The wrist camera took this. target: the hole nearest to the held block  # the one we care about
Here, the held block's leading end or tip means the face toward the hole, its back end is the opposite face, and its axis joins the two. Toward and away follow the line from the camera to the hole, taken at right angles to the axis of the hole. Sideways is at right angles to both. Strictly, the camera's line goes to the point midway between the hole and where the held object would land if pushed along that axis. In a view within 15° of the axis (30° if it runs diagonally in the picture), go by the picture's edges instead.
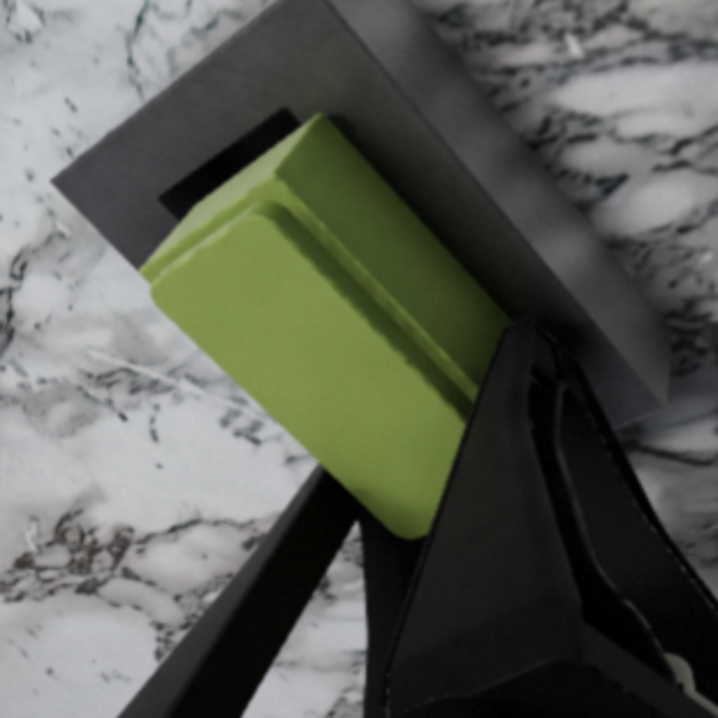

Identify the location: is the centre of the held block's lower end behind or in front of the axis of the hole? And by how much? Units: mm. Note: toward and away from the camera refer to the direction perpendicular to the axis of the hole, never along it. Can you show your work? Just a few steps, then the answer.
Leading end at [385, 297], hole at [344, 293]
Gap along the axis ≈ 1.8 mm
Pushed straight in, it lands at [388, 290]
Its miss has a component of 22.4 px toward the viewer
Scale that way ≈ 4.42 px/mm
Offset = 22.4 / 4.42 = 5.1 mm
Answer: In front, 5.1 mm
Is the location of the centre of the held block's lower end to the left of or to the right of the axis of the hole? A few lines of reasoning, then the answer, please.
Leading end at [385, 297], hole at [344, 293]
Gap along the axis ≈ 1.8 mm
Pushed straight in, it lands at [388, 290]
Its miss has a component of 37.7 px to the right
Scale that way ≈ 5.86 px/mm
Offset = 37.7 / 5.86 = 6.4 mm
Answer: Right
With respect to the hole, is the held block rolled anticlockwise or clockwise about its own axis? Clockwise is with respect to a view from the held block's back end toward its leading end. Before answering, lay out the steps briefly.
Across its leading end, its midline runs from [255, 160] to [502, 420]
Matched to the hole, that would run from [258, 157] to [499, 422]
So it's rolled about 2° anticlockwise
Answer: Anticlockwise
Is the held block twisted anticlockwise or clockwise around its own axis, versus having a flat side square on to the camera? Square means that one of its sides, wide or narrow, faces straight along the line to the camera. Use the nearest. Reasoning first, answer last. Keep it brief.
Across its leading end, its midline runs from [255, 160] to [502, 420]
Square to the camera, that would run from [215, 215] to [553, 378]
So it's rolled about 27° clockwise
Answer: Clockwise
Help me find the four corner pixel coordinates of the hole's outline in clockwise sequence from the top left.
[156, 198], [284, 105], [530, 387], [394, 447]
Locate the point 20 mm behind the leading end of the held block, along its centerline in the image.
[345, 378]
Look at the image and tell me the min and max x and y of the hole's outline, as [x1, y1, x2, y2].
[156, 105, 530, 447]
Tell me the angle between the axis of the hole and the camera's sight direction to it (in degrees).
43°
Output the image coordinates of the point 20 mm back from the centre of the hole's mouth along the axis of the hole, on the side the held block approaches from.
[300, 371]
